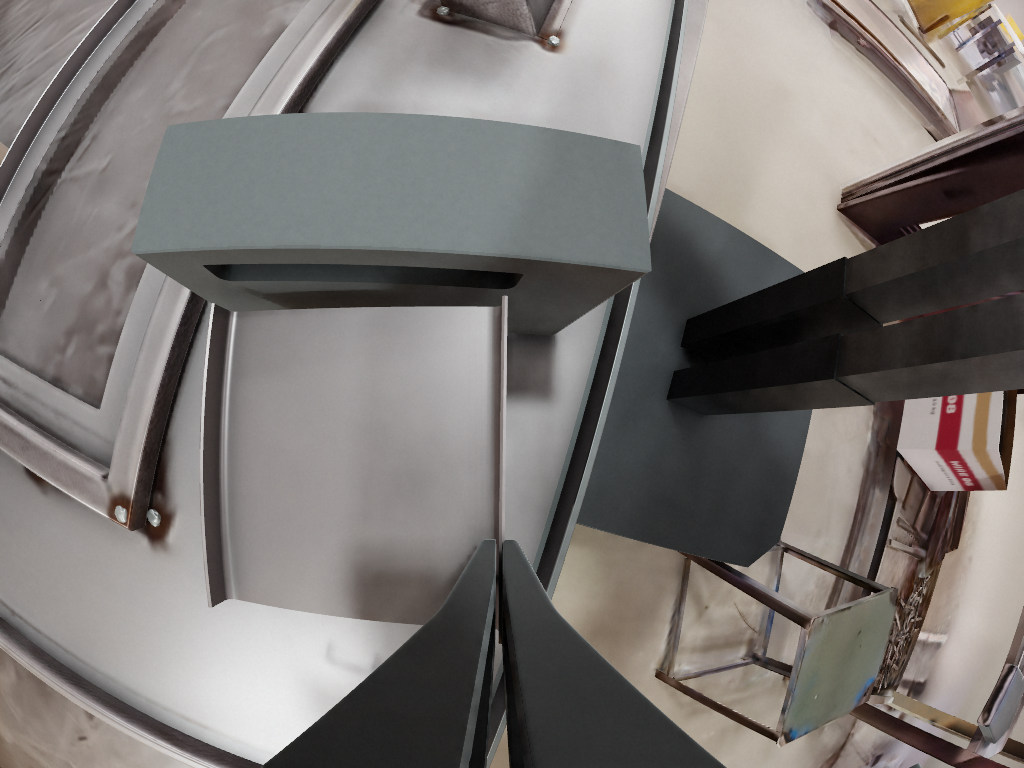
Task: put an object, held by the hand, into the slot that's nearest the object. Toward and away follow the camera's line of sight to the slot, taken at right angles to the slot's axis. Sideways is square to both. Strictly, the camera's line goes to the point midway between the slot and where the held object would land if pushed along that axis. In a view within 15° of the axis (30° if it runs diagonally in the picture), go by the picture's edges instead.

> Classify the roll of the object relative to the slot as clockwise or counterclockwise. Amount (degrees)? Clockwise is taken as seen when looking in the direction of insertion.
10 deg counterclockwise

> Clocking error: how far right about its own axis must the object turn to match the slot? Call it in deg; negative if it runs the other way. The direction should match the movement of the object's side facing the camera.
+10

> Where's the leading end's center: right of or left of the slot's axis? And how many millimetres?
1.6 mm left

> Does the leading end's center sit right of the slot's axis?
No

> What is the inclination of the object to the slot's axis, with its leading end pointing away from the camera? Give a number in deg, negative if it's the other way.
+1
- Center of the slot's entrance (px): (358, 274)
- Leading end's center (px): (349, 303)
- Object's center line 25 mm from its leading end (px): (343, 403)
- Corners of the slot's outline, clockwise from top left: (201, 265), (524, 273), (512, 290), (222, 281)
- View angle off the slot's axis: 72 deg
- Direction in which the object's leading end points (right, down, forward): [0.01, -0.99, 0.11]
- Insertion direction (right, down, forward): [0.02, -1.00, 0.09]

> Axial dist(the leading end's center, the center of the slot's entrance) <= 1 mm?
No
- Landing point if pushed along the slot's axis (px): (352, 274)
